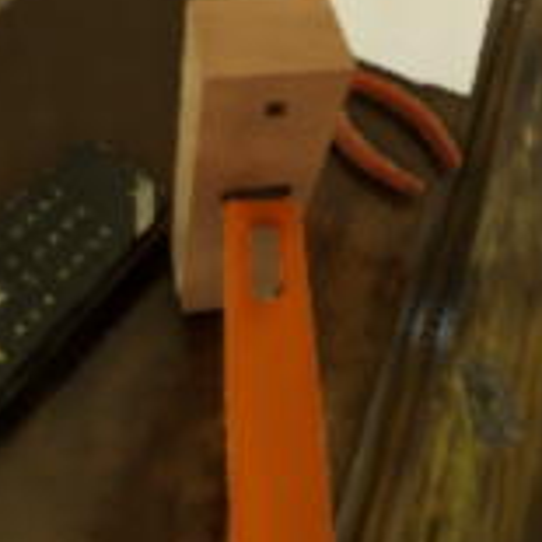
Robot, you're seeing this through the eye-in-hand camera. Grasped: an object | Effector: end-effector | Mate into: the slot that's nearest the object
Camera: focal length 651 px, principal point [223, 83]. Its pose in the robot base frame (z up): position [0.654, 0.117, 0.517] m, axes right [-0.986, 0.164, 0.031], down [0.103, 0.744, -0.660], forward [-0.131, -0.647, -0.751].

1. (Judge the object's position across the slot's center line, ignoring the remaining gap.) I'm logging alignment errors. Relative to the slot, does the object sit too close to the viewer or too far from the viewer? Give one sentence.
It sits too close to the viewer.

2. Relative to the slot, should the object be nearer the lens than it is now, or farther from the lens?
Farther

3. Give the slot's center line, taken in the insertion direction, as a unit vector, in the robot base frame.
[0.00, -1.00, 0.00]

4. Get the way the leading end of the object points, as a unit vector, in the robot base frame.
[-0.15, -0.98, -0.10]

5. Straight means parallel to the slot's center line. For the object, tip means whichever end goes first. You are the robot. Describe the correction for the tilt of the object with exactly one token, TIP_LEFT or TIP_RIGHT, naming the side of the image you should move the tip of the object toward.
TIP_LEFT

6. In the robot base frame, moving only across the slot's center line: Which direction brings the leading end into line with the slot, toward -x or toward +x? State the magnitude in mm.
-x, 0.8 mm

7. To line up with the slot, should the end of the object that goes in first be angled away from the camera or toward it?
toward

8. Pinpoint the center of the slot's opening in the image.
[256, 194]

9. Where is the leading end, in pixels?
[261, 203]

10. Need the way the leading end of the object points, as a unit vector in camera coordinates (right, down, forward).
[-0.01, -0.69, 0.73]

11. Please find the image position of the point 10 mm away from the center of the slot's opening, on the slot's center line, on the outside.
[262, 222]

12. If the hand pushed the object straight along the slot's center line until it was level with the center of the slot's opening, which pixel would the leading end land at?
[255, 178]
